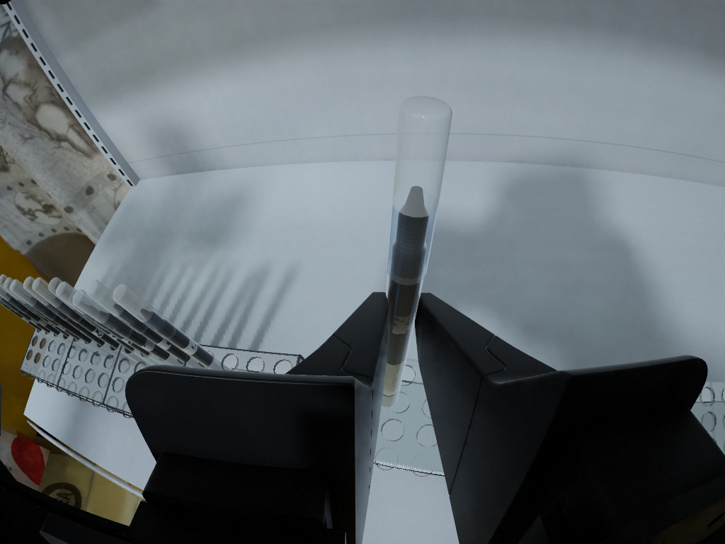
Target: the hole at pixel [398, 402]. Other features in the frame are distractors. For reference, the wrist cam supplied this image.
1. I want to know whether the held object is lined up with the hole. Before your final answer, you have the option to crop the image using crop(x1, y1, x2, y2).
crop(330, 350, 430, 450)
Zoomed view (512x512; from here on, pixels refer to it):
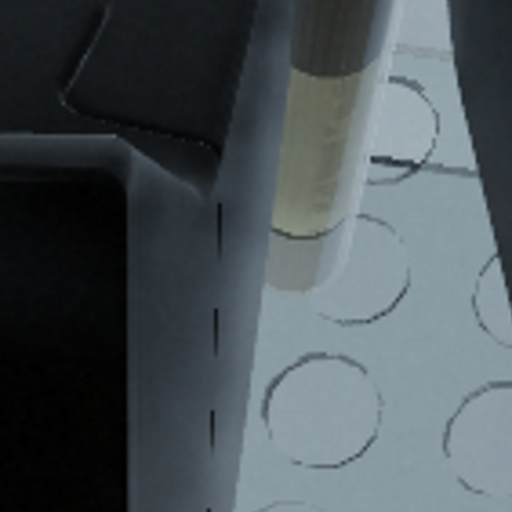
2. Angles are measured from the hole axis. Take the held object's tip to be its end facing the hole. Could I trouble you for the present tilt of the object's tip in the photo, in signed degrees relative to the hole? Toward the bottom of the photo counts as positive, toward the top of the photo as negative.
+8°
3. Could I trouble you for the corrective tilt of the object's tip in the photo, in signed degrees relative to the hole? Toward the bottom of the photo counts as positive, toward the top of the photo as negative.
-8°
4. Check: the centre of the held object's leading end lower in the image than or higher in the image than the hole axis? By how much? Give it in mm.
Lower, 6 mm
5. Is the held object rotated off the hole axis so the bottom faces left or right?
Left
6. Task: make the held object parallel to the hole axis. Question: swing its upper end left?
Yes
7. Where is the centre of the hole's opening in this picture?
(352, 267)
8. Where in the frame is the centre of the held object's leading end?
(293, 248)
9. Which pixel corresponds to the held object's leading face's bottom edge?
(295, 298)
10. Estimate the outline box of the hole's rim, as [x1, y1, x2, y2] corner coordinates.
[297, 213, 408, 321]
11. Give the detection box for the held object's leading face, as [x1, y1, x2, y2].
[239, 199, 347, 297]
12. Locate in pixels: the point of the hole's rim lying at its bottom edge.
(354, 322)
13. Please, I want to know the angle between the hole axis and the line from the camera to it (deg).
15°
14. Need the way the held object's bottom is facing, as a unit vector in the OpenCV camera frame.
[0.00, 0.66, 0.75]
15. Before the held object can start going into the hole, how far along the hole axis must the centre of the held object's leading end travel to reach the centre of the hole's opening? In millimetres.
Hard to tell when looking along the axis: roughly 27 to 48 mm. A look from the side would settle it.
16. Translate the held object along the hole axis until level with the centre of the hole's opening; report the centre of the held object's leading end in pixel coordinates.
(338, 321)
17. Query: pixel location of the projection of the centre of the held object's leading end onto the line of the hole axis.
(309, 185)
